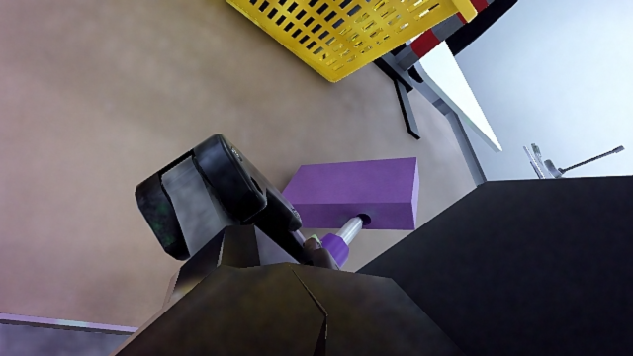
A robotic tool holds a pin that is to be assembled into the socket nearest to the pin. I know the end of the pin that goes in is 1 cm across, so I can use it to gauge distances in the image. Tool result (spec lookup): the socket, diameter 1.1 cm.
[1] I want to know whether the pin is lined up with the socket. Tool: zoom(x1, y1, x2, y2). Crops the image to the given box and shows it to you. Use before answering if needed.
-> zoom(300, 180, 400, 280)
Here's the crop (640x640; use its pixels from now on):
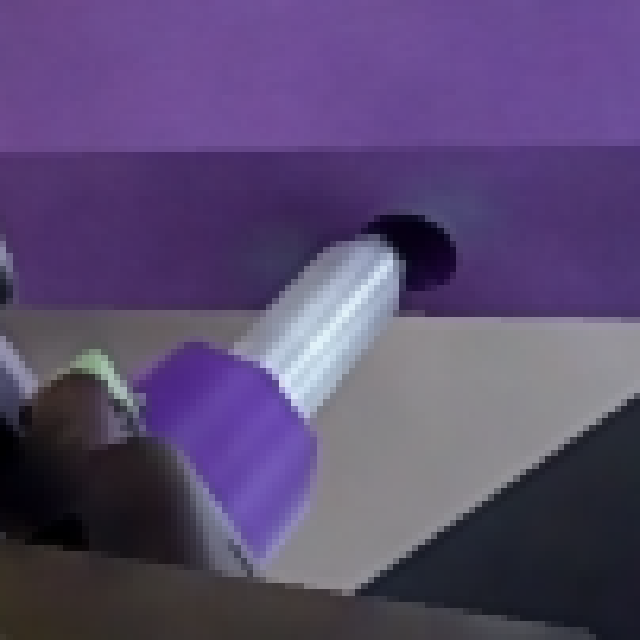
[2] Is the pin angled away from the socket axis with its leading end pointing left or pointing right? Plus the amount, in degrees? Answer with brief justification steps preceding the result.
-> Leading end at (377, 260)
30 mm back along its center line: (253, 401)
If it were straight, that would be at (314, 460)
The difference has a component of 74.8 px left
At about 10.43 px/mm, that's 74.8 / 10.43 = 7.2 mm
Its back end leans asin(7.2 / 30) = 14° that way, so its leading end points right
Final answer: 14° right
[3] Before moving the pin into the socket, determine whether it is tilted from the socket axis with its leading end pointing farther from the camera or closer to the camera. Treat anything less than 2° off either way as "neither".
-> Farther
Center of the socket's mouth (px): (407, 252)
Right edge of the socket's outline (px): (456, 268)
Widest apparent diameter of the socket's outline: 102 px
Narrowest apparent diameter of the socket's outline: 74 px
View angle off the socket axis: 42°
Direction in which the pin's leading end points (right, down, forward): [0.51, -0.34, 0.79]
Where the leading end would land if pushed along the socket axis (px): (383, 243)
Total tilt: 16°
